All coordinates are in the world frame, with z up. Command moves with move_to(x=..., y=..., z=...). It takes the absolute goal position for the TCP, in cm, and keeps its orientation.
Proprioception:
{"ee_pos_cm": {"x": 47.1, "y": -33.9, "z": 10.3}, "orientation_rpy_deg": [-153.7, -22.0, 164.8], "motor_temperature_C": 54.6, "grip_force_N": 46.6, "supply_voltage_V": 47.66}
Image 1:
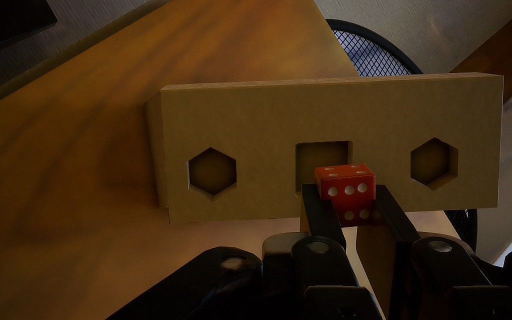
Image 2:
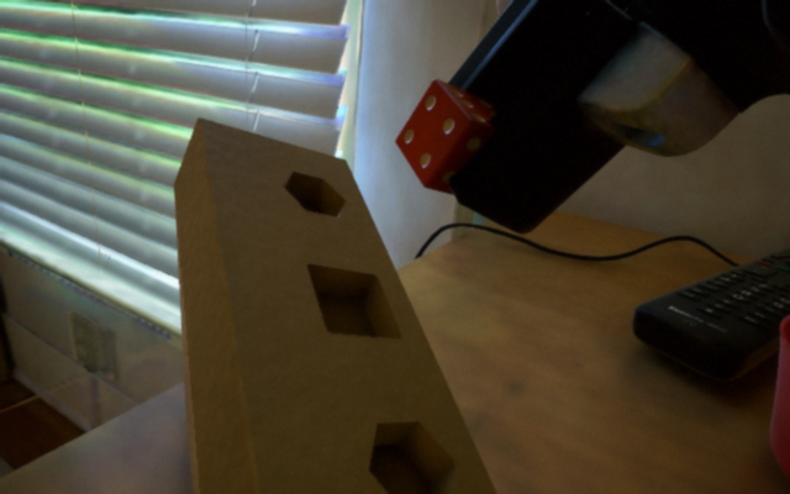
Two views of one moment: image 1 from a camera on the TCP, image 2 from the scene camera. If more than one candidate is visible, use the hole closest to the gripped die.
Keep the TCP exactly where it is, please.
move_to(x=47.1, y=-33.9, z=10.3)
